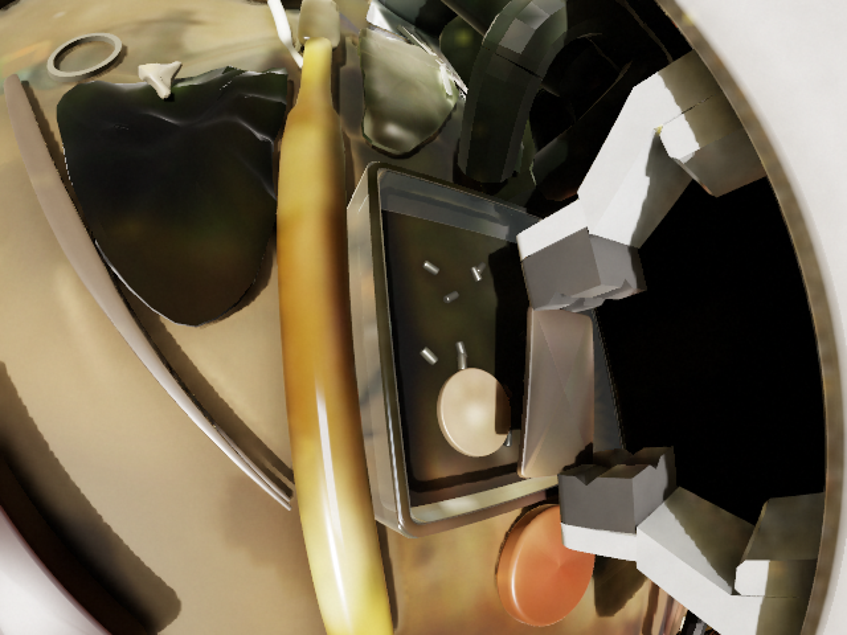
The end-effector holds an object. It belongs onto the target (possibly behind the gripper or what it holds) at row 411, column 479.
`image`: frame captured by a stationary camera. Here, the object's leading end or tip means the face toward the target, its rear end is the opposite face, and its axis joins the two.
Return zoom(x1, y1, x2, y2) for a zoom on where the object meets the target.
zoom(380, 240, 650, 510)
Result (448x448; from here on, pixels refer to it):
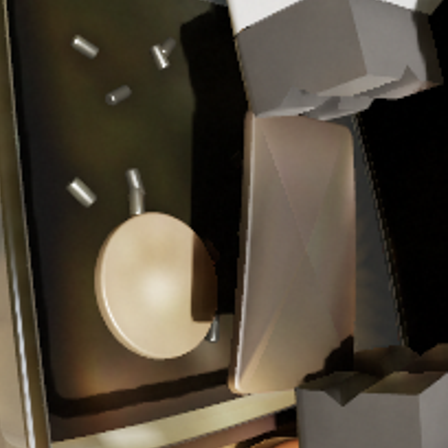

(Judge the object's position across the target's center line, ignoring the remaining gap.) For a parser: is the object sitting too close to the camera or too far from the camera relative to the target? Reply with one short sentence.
It is too far from the camera.

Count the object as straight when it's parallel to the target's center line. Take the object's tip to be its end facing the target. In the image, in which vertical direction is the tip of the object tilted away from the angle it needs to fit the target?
Up

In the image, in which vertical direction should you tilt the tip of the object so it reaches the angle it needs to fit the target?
Down

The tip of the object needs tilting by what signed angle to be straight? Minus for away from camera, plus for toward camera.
+14°

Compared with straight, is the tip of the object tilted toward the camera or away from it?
The tip is tilted 14° away from the camera.
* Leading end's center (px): (292, 249)
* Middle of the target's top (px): (164, 283)
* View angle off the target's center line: 40°
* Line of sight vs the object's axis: 38°
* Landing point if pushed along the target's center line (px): (175, 280)
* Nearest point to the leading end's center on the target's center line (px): (282, 253)
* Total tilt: 15°
